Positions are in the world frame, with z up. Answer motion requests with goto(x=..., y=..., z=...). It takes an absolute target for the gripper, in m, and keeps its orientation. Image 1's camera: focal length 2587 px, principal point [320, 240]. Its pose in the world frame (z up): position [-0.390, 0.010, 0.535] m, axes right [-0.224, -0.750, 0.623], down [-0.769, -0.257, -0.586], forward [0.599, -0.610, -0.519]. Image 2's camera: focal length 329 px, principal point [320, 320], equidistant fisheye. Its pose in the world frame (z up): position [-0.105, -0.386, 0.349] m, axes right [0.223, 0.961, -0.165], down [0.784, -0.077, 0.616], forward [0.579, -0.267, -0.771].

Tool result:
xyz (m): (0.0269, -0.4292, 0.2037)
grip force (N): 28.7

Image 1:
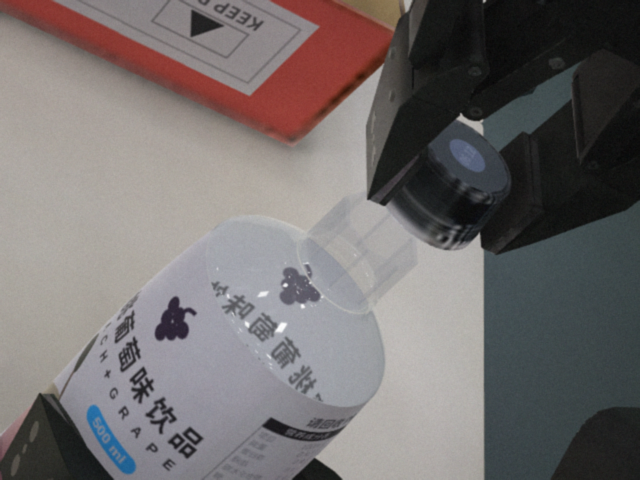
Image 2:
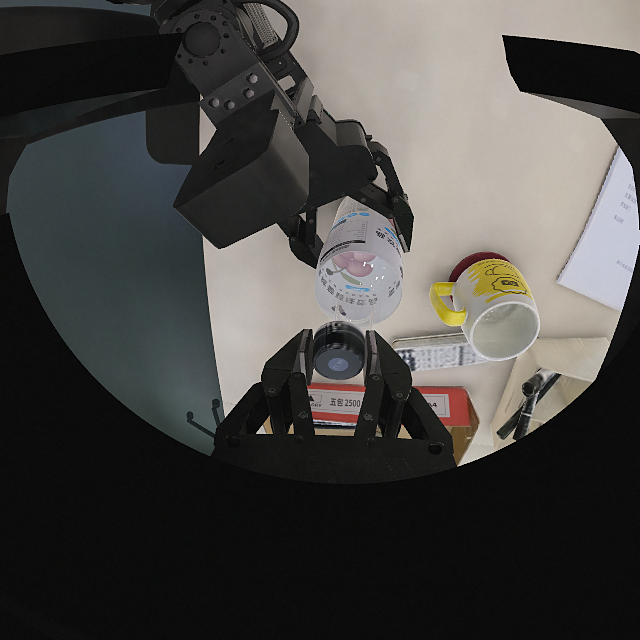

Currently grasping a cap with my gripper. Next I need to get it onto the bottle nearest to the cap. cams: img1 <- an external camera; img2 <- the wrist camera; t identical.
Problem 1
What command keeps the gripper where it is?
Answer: goto(x=0.0269, y=-0.4292, z=0.2037)
